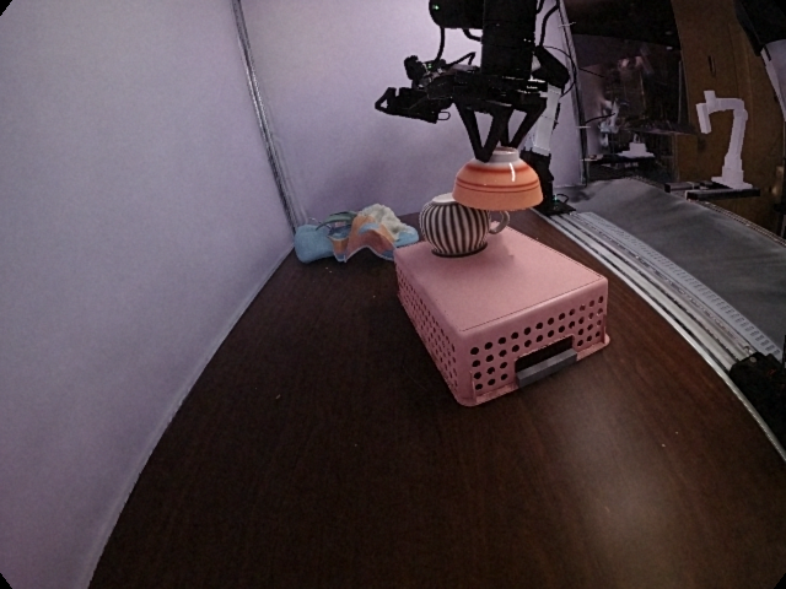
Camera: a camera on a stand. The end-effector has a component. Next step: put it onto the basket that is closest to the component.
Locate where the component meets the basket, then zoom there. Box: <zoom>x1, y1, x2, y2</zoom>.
<zoom>330, 50, 710, 430</zoom>
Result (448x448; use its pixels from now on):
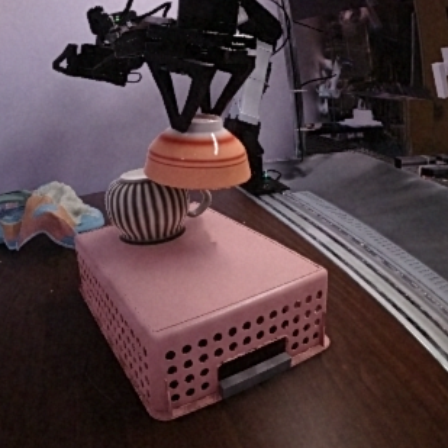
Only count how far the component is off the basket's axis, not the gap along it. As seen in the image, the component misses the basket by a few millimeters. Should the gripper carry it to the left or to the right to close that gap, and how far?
To the left, 26.1 mm
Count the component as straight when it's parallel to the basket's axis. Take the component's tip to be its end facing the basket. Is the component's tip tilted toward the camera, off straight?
No.
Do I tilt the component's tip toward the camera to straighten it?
Yes.
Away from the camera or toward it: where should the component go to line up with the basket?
Toward it
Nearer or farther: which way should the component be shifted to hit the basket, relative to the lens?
Nearer
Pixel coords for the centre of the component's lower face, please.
(197, 171)
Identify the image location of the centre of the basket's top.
(181, 247)
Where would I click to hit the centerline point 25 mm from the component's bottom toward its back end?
(197, 148)
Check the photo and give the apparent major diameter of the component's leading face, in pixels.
107
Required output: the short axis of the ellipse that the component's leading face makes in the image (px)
33
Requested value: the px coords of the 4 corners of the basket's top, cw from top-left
(74, 234), (196, 201), (328, 269), (151, 337)
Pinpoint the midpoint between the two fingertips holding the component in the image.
(194, 124)
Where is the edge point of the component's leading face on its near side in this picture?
(200, 190)
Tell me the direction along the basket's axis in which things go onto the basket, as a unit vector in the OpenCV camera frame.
[0.21, 0.86, 0.46]
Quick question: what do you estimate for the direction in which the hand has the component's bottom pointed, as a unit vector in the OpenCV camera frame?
[0.12, 0.82, 0.56]
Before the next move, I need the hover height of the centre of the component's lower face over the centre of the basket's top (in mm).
80.3
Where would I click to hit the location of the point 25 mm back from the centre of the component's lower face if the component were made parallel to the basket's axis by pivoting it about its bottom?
(194, 148)
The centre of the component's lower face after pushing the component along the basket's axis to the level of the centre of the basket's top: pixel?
(204, 240)
